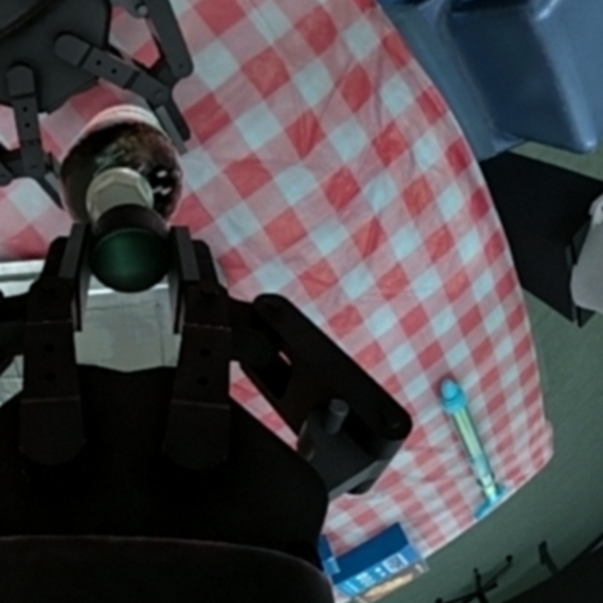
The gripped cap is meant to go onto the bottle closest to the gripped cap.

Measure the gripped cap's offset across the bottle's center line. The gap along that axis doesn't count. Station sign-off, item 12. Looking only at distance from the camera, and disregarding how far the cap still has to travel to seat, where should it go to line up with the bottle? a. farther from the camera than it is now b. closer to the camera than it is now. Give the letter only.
b
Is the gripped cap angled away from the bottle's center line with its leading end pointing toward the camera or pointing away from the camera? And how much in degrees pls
11.0° toward
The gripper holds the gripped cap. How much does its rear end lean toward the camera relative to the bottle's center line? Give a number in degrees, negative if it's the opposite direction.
-11.0
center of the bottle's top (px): (118, 210)
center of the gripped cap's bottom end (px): (130, 237)
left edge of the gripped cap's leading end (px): (91, 236)
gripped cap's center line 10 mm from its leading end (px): (130, 251)
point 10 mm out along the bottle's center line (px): (118, 218)
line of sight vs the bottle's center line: 16.4°
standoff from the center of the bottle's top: 10 mm
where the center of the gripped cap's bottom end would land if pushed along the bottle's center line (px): (130, 228)
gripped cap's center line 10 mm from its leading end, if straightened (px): (130, 246)
